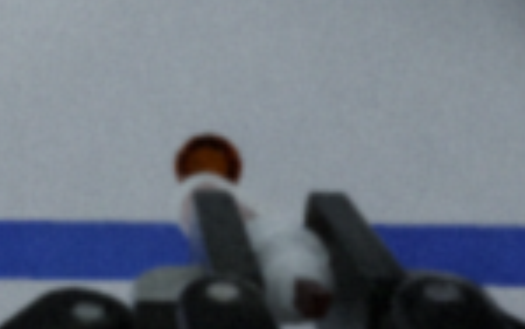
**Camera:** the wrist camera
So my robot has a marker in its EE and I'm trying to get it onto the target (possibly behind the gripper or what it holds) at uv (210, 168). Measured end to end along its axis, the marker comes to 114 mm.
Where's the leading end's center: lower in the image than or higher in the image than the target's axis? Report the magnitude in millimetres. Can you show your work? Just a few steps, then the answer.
Leading end at (205, 205), target at (210, 168)
Gap along the axis ≈ 4.3 mm
Pushed straight on, it lands at (203, 204)
Its miss has a component of 36.2 px toward the bottom of the picture
Scale that way ≈ 3.71 px/mm
Offset = 36.2 / 3.71 = 9.8 mm
So: Lower, 9.8 mm
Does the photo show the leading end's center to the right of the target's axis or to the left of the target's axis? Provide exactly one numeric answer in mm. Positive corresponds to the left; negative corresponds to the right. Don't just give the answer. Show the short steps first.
Leading end at (205, 205), target at (210, 168)
Gap along the axis ≈ 4.3 mm
Pushed straight on, it lands at (203, 204)
Its miss has a component of 6.6 px to the left
Scale that way ≈ 3.74 px/mm
Offset = 6.6 / 3.74 = 1.8 mm
So: 1.8
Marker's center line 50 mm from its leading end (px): (239, 236)
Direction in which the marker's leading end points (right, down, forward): [0.01, -0.02, 1.00]
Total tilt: 3 deg
